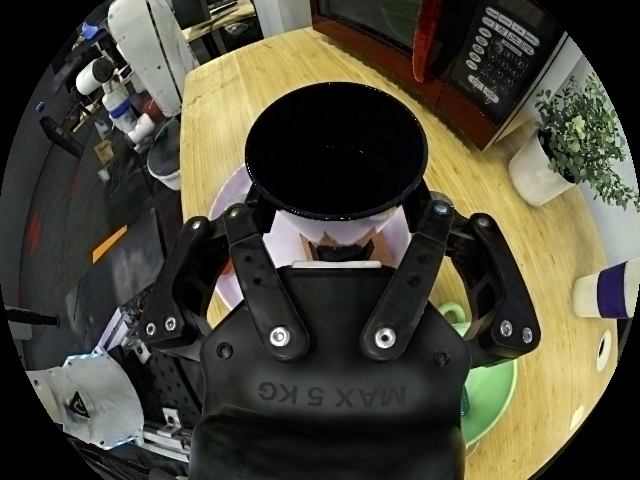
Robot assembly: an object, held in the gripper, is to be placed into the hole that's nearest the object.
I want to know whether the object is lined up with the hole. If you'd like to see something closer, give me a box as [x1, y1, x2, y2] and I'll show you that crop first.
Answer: [170, 80, 410, 320]
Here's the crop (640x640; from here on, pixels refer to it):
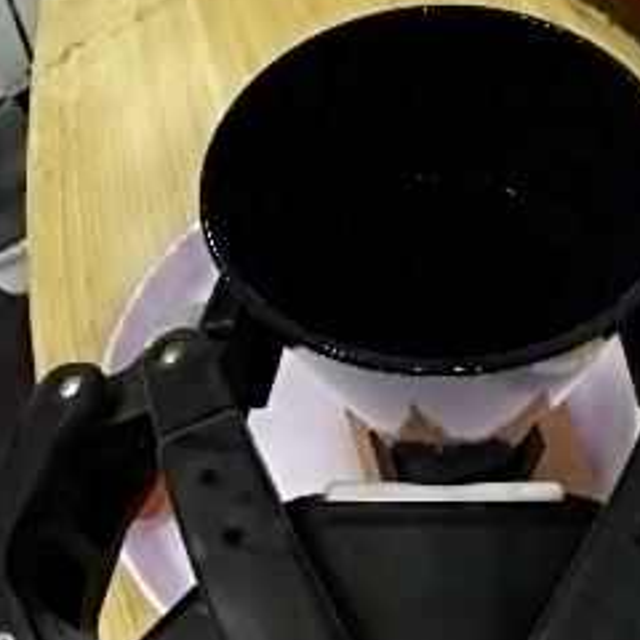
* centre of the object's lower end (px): (454, 403)

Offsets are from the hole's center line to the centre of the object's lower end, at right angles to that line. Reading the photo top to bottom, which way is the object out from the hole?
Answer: Toward the top

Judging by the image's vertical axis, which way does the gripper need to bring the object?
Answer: Down
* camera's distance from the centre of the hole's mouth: 23.2 cm

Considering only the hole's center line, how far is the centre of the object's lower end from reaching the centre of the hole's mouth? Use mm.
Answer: Unclear when looking along the axis: about 18 to 42 mm. A side view would settle it.

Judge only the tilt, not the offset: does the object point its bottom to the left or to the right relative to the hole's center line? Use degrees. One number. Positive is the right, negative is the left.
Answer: 0
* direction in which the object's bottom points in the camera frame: [0.10, 0.27, 0.96]
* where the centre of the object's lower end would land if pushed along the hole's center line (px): (454, 423)
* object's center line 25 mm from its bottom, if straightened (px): (453, 379)
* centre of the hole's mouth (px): (456, 440)
